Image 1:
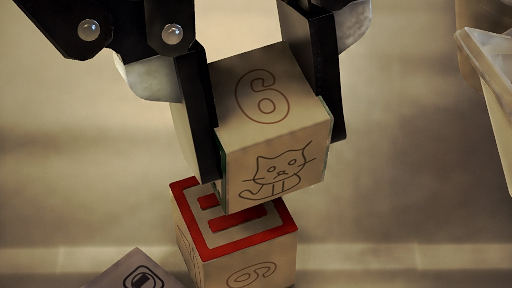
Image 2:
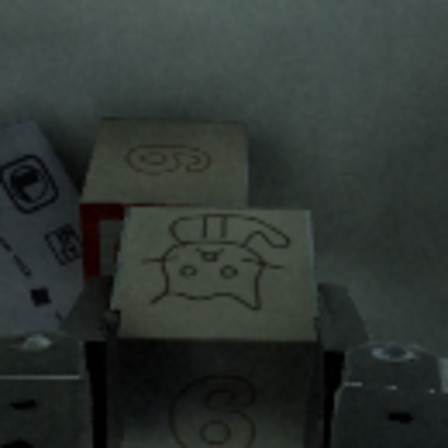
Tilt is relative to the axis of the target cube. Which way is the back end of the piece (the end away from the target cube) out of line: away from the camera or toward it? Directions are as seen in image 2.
Away from the camera
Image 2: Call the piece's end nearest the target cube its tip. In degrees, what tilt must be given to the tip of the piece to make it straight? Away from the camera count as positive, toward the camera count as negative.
+4.6°
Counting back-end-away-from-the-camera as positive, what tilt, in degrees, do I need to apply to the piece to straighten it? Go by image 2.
-4.6 degrees
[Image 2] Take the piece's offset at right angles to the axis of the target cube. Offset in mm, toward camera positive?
7.5 mm
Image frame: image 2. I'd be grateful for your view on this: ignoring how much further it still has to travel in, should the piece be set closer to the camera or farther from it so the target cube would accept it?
farther
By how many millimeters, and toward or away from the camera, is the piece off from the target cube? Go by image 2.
7.5 mm toward the camera.
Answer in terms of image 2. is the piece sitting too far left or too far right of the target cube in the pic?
too far right
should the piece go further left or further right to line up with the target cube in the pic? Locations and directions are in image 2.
further left
